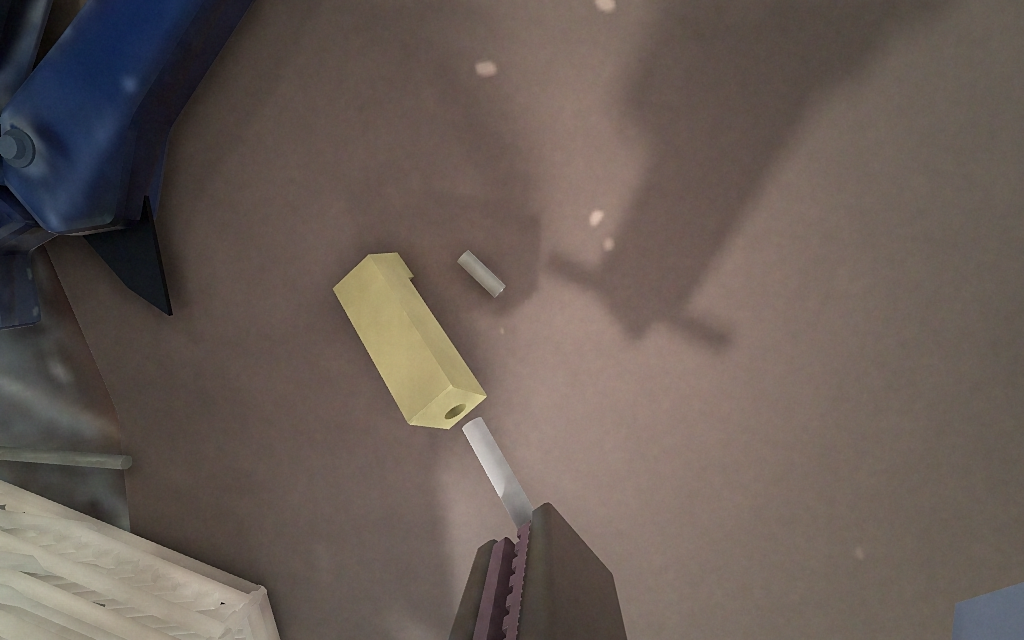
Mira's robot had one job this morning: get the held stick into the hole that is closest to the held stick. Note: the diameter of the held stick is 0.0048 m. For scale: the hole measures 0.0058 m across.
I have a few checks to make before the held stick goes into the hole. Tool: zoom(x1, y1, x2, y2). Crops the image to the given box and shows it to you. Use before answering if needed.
zoom(380, 320, 580, 520)
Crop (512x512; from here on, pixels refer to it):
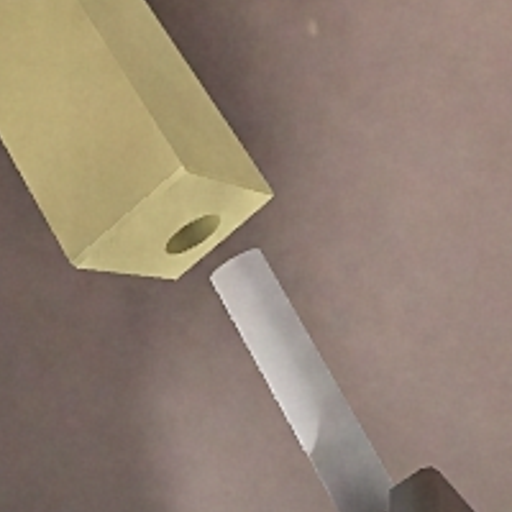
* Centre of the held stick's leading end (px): x=235, y=264
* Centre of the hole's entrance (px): x=193, y=234
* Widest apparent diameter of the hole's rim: 65 px
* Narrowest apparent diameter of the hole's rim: 23 px
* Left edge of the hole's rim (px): x=165, y=252
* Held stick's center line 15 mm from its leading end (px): x=324, y=424
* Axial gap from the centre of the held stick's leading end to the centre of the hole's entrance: 6.1 mm
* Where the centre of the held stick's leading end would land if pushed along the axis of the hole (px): x=199, y=207
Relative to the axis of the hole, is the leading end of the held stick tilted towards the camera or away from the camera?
Towards
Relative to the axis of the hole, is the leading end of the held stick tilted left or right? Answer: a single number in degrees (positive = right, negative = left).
3
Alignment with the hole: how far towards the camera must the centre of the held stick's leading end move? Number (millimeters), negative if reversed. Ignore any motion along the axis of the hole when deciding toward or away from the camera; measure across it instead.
-4.6
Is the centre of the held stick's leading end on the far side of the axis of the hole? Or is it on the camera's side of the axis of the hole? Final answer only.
Camera's side
